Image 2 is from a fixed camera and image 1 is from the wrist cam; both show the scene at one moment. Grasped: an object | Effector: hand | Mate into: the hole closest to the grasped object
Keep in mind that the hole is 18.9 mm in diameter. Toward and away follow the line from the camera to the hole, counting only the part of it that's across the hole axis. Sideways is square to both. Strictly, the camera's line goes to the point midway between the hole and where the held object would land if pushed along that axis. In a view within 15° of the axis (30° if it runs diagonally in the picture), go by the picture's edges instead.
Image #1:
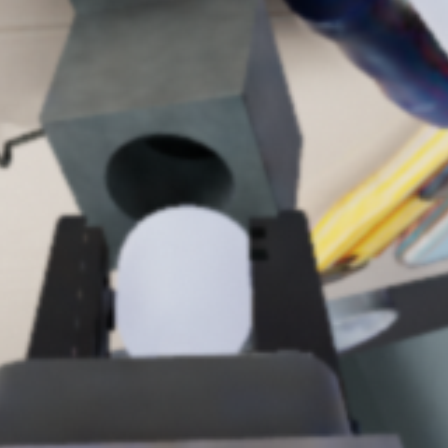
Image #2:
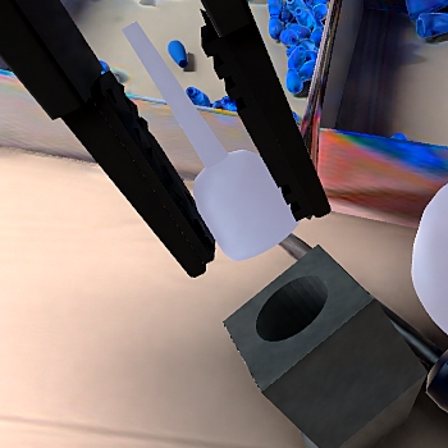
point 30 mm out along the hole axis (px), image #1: x=136, y=342
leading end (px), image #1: x=189, y=261
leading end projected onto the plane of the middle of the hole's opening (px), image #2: x=309, y=289
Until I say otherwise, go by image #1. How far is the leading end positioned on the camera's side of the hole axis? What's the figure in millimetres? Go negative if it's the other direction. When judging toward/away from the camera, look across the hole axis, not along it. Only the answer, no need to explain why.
3.3
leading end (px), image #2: x=264, y=234
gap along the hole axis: 17.5 mm
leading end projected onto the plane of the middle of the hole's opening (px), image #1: x=205, y=174
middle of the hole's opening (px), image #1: x=170, y=184
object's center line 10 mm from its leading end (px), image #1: x=184, y=309
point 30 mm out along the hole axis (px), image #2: x=206, y=209
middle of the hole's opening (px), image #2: x=291, y=307
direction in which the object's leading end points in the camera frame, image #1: [0.01, -0.55, 0.84]
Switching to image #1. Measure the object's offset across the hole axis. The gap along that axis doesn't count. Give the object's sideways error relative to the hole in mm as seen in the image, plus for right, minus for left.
+4.7 mm
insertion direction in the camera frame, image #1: [0.09, -0.66, 0.75]
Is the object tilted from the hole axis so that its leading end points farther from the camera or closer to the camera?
farther
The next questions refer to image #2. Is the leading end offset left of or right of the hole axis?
right
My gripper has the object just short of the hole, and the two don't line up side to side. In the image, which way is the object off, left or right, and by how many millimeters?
Right, 5.6 mm
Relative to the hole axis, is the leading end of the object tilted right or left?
left
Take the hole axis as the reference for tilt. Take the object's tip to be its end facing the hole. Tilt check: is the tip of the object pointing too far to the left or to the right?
left
